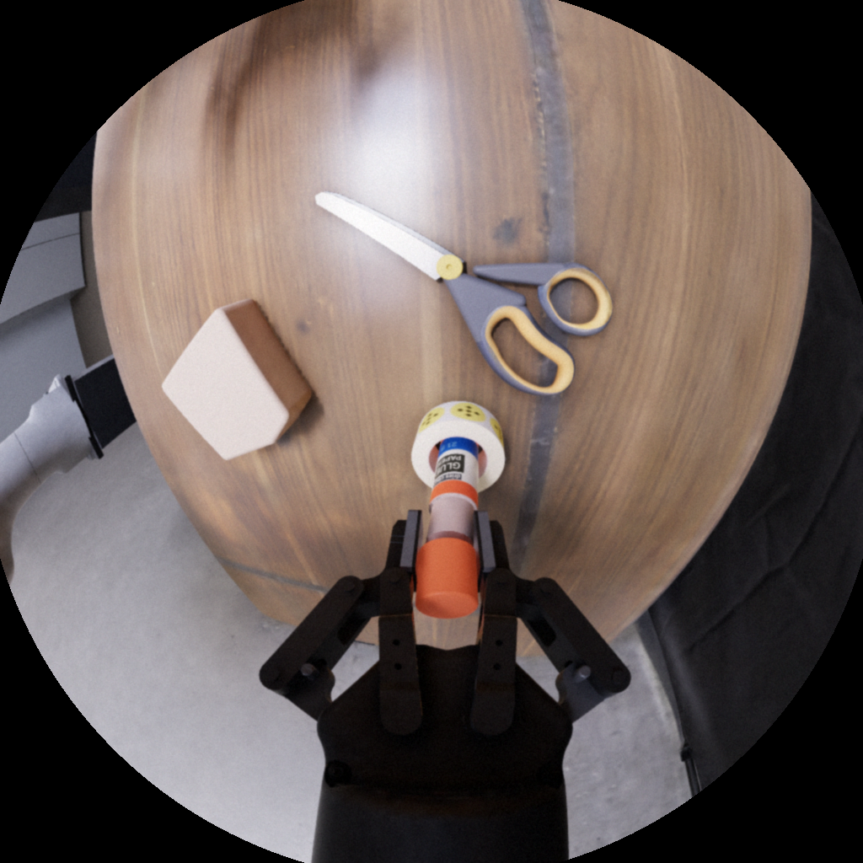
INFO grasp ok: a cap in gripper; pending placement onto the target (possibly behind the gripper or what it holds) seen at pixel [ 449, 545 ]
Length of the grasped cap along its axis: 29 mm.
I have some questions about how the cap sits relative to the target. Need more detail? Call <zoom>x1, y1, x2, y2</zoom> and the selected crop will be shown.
<zoom>360, 490, 510, 640</zoom>
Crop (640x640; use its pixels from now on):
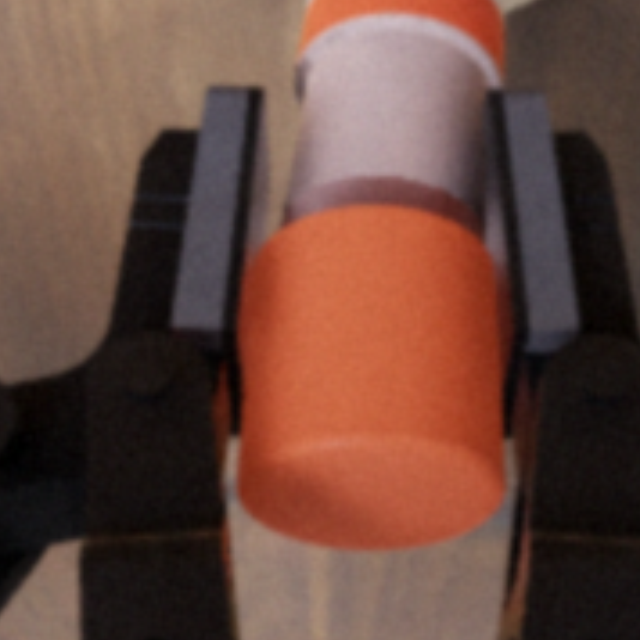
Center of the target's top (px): (382, 239)
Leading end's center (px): (373, 277)
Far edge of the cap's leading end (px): (366, 340)
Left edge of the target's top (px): (280, 228)
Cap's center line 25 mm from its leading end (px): (371, 472)
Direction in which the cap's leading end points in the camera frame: [0.04, -0.53, 0.85]
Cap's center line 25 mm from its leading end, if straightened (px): (350, 471)
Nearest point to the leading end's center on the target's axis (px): (377, 286)
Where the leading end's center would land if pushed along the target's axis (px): (378, 230)
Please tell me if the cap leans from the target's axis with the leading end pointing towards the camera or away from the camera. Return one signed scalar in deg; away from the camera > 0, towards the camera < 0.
0.0
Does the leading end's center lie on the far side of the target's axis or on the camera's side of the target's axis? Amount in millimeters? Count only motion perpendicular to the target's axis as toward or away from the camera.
Camera's side, 1.6 mm
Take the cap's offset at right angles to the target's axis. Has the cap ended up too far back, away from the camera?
No
